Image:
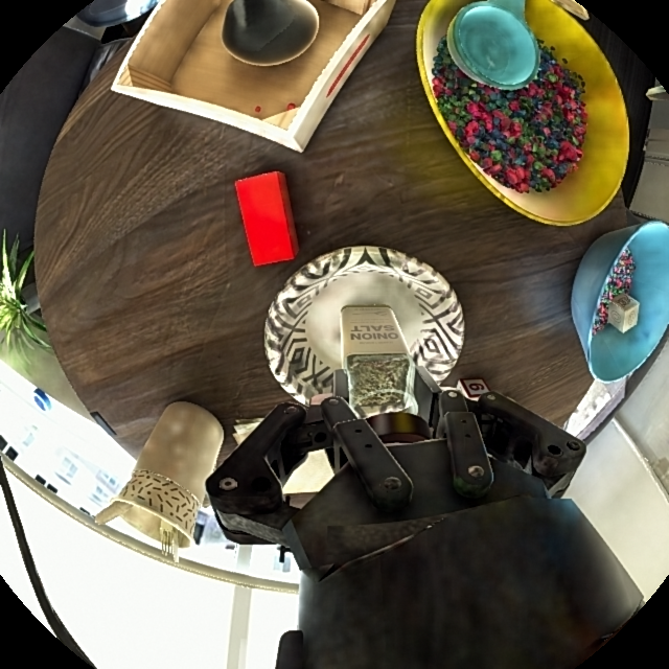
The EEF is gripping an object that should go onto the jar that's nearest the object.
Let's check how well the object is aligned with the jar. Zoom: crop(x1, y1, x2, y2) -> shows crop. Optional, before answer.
crop(310, 360, 460, 510)
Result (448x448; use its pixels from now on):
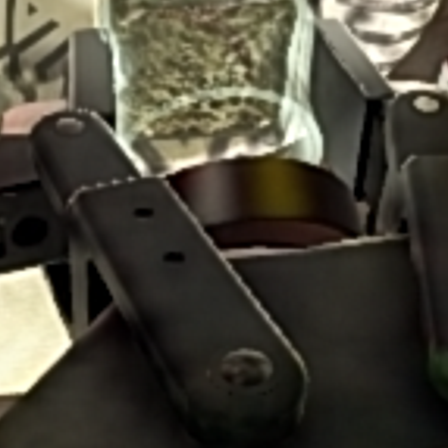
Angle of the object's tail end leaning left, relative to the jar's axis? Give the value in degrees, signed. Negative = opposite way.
2
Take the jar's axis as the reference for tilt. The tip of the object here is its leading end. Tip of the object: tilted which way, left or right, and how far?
2° to the right
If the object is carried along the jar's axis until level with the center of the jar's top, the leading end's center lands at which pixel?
(221,177)
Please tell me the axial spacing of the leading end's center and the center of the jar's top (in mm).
14
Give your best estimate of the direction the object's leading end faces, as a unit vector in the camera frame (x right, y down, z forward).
[0.01, -0.56, 0.83]
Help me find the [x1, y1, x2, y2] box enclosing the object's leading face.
[103, 154, 357, 300]
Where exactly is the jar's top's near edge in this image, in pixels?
(203,89)
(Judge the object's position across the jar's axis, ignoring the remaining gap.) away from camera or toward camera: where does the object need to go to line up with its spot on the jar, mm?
toward camera, 3 mm
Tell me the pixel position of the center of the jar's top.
(218,166)
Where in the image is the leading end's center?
(232,236)
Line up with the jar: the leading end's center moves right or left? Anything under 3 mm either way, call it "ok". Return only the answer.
ok
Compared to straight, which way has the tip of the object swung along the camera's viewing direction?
Toward the camera
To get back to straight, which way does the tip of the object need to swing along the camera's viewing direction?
Away from the camera
